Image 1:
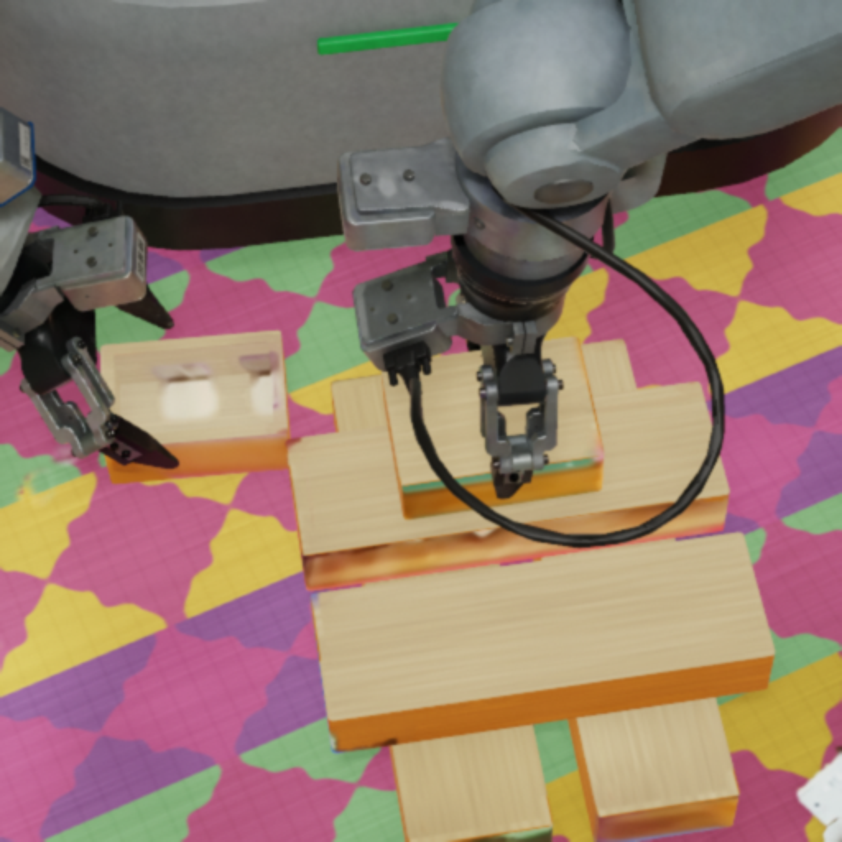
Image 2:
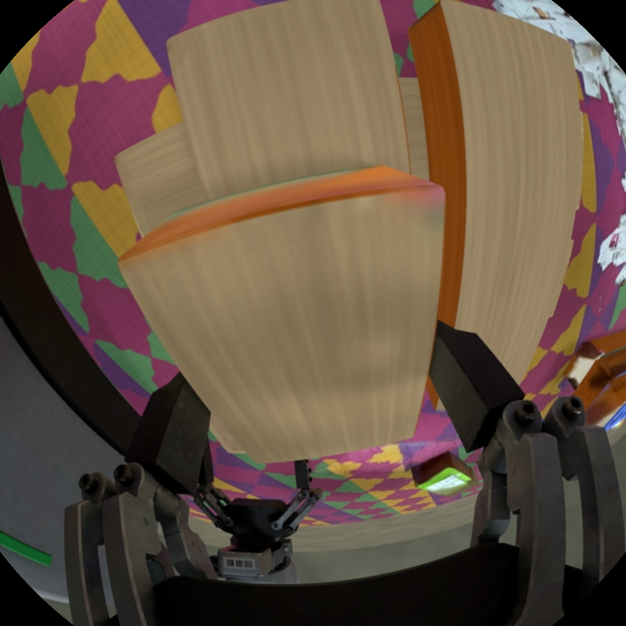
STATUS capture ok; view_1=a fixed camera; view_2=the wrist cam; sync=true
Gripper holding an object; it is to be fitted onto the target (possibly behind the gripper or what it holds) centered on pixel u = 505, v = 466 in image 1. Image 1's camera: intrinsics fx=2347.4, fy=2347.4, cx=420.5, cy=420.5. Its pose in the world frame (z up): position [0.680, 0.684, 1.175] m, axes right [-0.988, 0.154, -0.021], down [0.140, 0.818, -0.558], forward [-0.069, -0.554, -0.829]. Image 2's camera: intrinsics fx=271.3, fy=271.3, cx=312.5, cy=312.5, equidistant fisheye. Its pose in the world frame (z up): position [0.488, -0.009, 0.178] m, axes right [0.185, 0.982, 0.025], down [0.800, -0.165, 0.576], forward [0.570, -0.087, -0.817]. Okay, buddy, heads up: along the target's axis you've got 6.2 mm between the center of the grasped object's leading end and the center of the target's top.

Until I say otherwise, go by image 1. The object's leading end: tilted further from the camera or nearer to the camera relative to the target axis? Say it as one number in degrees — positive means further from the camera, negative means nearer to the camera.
3

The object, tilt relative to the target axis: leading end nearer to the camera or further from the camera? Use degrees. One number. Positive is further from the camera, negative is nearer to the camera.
3

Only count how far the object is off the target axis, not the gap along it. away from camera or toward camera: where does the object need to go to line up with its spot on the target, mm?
toward camera, 9.7 mm

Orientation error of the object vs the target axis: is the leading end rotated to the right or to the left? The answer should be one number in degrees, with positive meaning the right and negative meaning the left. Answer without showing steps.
1

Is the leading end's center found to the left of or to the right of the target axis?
Left

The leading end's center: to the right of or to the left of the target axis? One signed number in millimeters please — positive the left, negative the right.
7.7
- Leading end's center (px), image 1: (491, 445)
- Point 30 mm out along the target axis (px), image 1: (505, 436)
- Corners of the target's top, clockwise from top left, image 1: (283, 438), (700, 379), (731, 494), (301, 557)
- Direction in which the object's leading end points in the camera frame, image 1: [0.04, 0.51, 0.86]
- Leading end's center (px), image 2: (306, 314)
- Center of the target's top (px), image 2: (328, 290)
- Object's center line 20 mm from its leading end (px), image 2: (309, 346)
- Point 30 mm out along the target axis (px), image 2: (334, 336)
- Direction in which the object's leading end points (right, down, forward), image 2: [-0.08, -0.59, 0.81]
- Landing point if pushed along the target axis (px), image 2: (306, 306)
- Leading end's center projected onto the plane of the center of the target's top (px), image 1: (491, 451)
